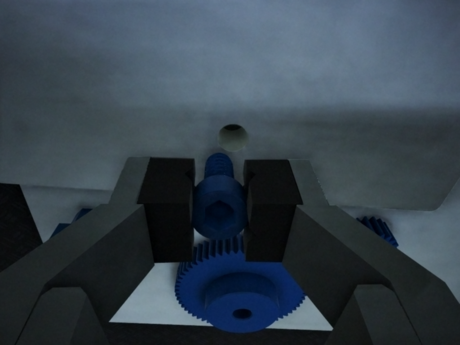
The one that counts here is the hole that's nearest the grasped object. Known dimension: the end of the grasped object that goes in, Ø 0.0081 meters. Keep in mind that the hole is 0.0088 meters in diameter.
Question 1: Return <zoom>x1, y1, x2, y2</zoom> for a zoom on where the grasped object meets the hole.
<zoom>120, 90, 280, 250</zoom>
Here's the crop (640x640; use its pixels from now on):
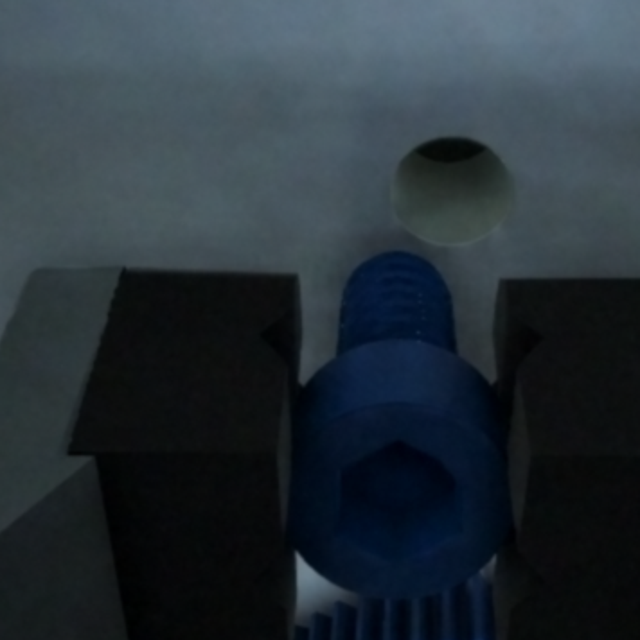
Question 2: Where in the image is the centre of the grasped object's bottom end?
(396, 302)
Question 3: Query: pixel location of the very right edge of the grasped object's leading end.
(452, 302)
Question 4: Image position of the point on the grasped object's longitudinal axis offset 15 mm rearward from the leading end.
(397, 395)
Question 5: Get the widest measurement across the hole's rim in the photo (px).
121
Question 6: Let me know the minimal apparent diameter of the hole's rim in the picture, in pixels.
105
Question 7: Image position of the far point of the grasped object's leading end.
(397, 353)
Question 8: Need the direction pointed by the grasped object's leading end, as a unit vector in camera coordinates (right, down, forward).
[-0.04, -0.41, 0.91]
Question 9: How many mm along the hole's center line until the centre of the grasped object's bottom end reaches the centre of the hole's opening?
3.9 mm
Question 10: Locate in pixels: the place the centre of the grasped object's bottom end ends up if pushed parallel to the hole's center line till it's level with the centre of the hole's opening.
(397, 274)
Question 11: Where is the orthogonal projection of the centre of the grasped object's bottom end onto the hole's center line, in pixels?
(452, 220)
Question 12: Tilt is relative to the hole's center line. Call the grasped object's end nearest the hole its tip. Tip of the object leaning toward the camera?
No
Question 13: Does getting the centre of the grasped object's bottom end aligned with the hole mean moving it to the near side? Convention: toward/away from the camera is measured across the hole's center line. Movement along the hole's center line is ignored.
yes
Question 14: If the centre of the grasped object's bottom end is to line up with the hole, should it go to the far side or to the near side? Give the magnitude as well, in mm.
7.1 mm to the near side
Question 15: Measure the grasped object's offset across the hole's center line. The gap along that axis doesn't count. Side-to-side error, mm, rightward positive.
-4.0 mm
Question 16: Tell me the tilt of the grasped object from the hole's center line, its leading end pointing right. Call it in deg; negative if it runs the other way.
-1
